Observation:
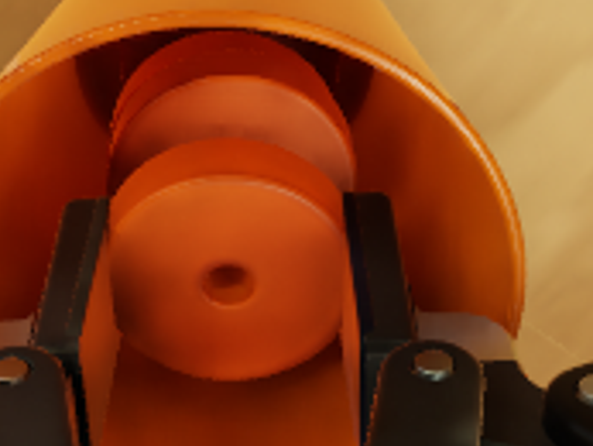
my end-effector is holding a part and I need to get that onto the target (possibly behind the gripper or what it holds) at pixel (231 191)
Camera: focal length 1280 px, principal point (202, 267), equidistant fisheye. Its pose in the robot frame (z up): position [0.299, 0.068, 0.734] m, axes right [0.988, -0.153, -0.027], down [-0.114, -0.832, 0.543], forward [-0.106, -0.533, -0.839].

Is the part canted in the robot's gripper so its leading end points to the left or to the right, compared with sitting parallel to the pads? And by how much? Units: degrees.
0 degrees

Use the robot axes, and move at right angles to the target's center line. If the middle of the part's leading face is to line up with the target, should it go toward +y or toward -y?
+y

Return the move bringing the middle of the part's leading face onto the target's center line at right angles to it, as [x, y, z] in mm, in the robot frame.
[1.3, 6.6, 0.0]

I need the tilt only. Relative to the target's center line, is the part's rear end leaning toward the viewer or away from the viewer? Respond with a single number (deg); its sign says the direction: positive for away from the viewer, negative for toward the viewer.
6

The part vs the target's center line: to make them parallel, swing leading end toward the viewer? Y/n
no

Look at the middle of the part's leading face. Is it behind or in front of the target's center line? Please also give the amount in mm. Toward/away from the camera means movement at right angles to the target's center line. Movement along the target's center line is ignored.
6.7 mm behind

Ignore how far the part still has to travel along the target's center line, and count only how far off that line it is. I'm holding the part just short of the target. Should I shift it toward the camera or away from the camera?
I should shift it toward the camera.

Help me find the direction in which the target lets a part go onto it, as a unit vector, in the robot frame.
[0.00, 0.00, -1.00]

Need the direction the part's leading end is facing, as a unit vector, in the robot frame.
[0.01, 0.10, -1.00]
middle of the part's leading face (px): (229, 242)
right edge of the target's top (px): (359, 193)
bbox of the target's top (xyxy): [105, 76, 357, 295]
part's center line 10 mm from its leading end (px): (229, 285)
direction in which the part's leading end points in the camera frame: [0.02, -0.62, 0.78]
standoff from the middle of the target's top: 3.3 mm
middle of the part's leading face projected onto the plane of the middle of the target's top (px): (229, 230)
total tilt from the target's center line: 6 degrees
